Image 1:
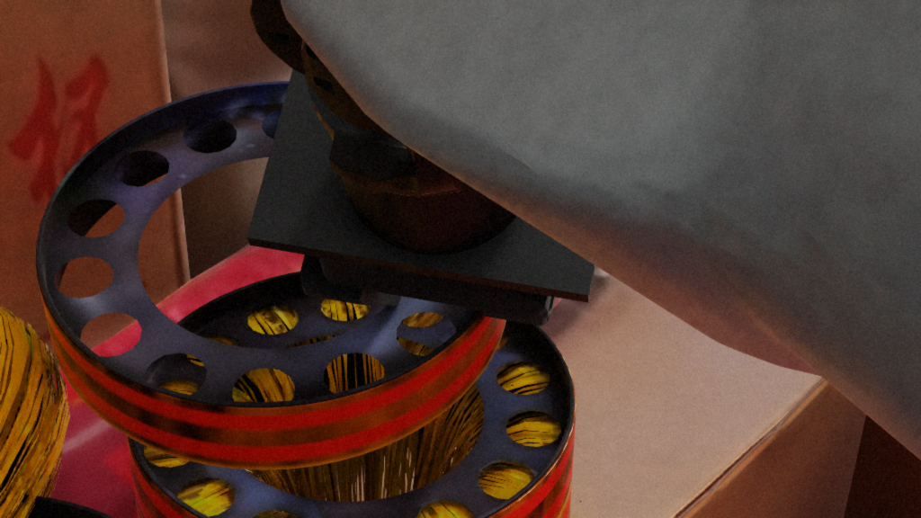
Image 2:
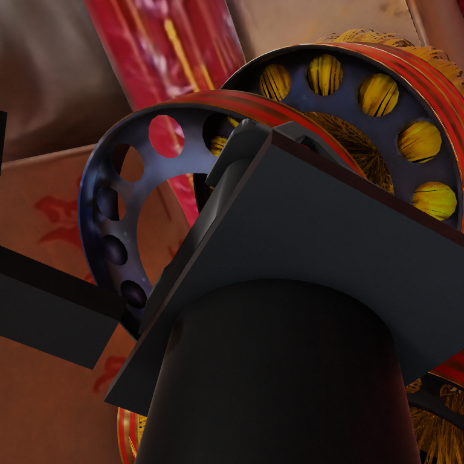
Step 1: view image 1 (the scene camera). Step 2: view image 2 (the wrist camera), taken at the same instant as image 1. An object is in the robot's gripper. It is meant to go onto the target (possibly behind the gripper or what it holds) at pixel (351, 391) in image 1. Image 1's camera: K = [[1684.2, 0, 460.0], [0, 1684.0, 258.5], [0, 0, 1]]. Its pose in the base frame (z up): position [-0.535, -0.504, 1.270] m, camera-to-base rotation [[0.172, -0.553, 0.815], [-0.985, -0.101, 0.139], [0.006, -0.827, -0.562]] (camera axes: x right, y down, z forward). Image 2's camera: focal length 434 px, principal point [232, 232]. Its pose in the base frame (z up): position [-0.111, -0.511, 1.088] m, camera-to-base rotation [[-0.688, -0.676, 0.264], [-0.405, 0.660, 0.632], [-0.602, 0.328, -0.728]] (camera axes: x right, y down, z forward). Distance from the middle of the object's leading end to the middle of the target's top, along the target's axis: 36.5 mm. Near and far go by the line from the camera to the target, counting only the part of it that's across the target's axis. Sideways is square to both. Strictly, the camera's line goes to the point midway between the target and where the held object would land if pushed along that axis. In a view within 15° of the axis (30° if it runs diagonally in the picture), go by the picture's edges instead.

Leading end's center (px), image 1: [281, 291]
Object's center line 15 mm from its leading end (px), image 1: [278, 261]
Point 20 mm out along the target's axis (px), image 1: [350, 348]
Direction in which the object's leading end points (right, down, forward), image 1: [-0.01, 0.72, 0.70]
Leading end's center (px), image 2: [233, 245]
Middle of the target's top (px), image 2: [301, 202]
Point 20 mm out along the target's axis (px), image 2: [283, 213]
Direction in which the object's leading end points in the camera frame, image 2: [0.46, -0.42, 0.78]
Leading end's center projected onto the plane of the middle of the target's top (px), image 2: [269, 224]
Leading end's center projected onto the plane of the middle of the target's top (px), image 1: [286, 370]
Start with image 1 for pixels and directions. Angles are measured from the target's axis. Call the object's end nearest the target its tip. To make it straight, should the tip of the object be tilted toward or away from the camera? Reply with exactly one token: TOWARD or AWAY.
TOWARD
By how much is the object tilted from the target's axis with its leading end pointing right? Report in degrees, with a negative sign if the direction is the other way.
1
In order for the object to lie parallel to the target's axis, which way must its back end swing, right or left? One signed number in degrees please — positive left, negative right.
-1
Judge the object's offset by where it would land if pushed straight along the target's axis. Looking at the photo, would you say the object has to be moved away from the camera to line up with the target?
No
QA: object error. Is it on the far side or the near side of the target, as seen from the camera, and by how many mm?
Far side, 15 mm
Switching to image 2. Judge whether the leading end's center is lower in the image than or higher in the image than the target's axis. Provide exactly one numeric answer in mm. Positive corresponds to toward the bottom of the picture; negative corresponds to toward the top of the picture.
2
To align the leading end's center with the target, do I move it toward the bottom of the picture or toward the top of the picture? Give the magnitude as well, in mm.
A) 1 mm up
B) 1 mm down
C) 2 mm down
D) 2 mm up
D
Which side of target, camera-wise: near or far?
Far.
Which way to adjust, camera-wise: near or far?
Near.
